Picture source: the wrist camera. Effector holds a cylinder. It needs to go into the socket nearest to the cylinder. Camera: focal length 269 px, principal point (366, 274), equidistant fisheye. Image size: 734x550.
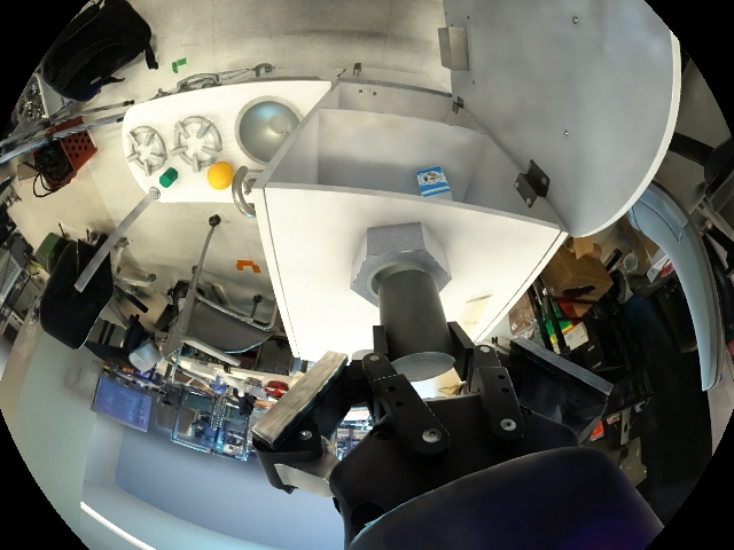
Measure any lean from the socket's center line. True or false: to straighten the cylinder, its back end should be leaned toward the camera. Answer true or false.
false
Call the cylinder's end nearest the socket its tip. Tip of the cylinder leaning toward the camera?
No
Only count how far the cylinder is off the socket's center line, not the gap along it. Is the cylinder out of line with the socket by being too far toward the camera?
Yes
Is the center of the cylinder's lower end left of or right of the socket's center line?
Right
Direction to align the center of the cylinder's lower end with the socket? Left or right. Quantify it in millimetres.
Left, 5 mm
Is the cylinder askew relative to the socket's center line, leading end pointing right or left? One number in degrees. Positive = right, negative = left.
-4
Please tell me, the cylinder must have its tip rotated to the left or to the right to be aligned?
To the right.
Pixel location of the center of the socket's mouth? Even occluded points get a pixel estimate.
(400, 284)
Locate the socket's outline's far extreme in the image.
(402, 301)
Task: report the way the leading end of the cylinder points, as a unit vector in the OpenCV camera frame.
[-0.04, -0.72, 0.69]
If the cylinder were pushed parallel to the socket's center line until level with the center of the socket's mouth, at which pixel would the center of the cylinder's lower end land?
(406, 281)
